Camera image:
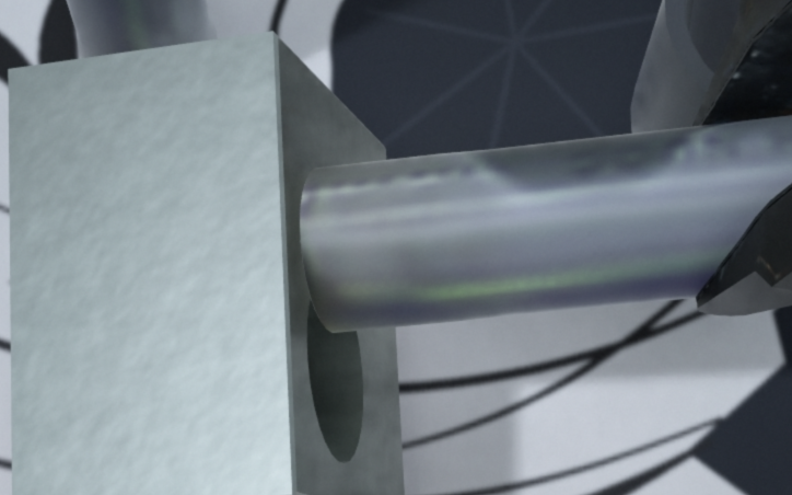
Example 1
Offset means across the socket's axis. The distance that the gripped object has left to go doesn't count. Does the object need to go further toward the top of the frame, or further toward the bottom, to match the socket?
Further toward the bottom
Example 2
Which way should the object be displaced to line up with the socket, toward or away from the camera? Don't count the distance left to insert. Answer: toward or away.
away
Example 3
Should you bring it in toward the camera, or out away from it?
Out away from it
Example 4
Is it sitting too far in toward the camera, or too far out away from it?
Too far in toward the camera
